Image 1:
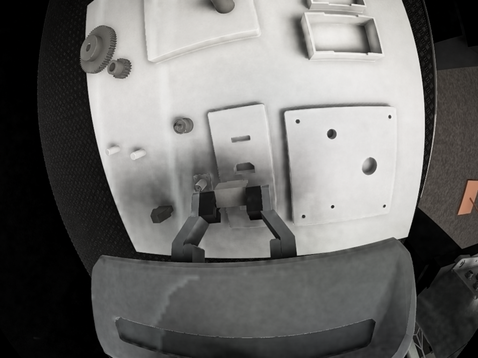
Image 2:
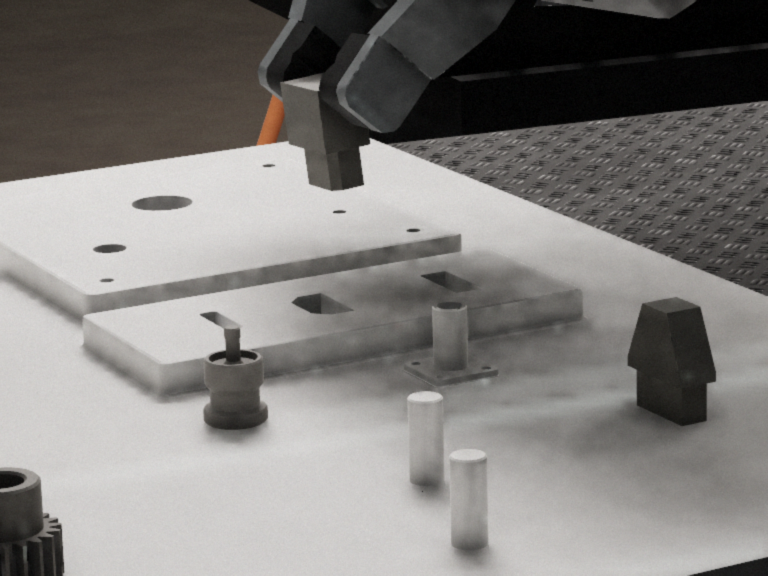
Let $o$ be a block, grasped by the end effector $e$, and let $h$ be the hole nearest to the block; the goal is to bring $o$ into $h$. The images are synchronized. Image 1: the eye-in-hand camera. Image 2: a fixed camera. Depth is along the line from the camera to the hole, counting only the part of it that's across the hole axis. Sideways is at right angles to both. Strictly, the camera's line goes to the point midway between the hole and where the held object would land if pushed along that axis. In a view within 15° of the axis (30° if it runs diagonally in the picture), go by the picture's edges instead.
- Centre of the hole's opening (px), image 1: x=244, y=168
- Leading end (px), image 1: x=236, y=185
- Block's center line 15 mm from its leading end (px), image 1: x=233, y=192
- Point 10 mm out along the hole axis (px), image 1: x=242, y=171
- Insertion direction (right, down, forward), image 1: [0.16, -0.34, 0.93]
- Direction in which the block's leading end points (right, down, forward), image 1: [0.11, -0.26, 0.96]
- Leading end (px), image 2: x=334, y=184
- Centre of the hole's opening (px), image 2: x=319, y=304
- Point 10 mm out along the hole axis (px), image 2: x=318, y=265
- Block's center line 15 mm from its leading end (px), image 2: x=326, y=124
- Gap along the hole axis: 30.9 mm
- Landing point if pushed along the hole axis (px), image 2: x=338, y=304
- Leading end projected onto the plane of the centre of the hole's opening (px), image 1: x=242, y=173
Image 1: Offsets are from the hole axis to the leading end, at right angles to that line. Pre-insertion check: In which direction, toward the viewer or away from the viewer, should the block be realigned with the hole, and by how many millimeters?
Toward the viewer, 4.7 mm
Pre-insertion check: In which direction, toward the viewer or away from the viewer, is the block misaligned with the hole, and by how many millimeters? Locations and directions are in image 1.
Away from the viewer, 4.7 mm
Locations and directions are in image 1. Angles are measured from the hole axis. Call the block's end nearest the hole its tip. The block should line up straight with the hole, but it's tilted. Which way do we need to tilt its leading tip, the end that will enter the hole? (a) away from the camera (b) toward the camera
b
